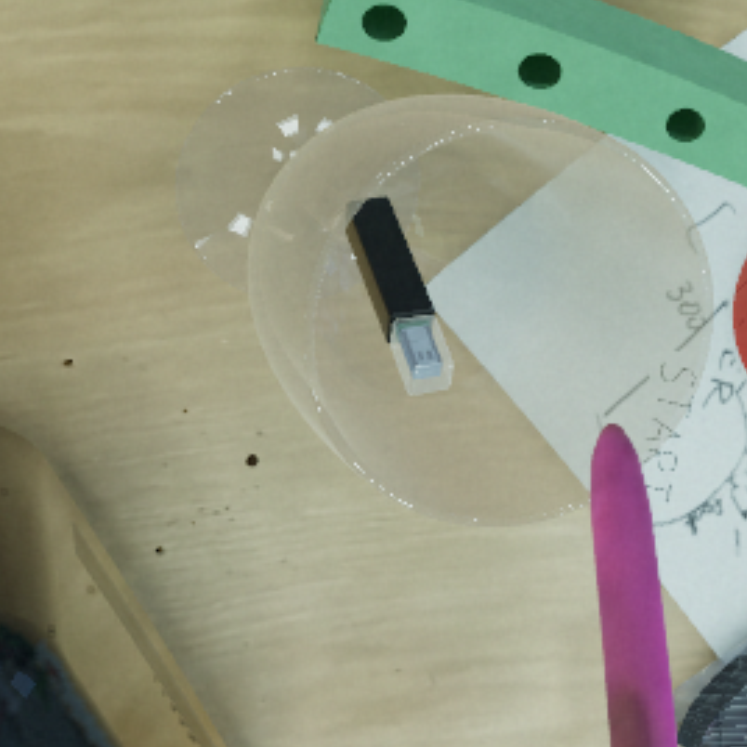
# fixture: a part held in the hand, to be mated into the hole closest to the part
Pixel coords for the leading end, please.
[611, 425]

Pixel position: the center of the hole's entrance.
[539, 71]

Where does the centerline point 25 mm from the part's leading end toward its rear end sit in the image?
[626, 546]

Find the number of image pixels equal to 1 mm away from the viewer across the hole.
3.2

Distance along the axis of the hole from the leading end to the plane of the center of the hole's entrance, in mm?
166.5 mm

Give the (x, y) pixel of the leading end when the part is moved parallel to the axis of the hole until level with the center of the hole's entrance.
[537, 64]

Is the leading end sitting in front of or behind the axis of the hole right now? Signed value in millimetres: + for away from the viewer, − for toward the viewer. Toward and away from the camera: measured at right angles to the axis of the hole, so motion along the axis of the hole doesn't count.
-2.2

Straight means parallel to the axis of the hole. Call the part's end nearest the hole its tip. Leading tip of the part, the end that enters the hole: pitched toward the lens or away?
Toward the lens

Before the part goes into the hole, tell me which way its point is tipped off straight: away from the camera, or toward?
Toward
